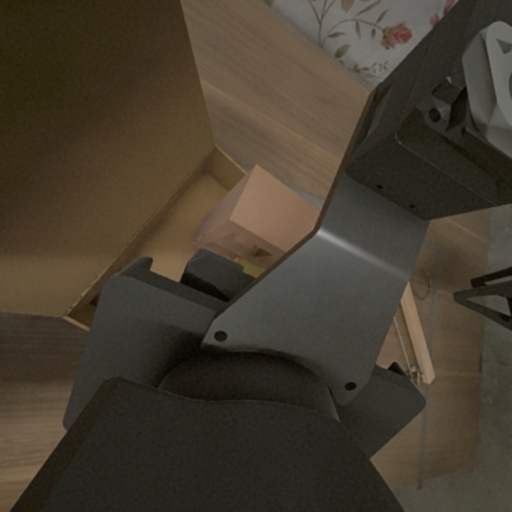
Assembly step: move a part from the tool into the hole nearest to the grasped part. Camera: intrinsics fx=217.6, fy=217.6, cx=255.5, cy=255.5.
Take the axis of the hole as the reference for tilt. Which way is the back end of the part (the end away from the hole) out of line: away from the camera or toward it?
Away from the camera
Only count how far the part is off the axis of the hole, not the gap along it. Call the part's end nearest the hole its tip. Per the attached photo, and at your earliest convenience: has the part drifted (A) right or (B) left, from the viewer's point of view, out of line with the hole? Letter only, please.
A
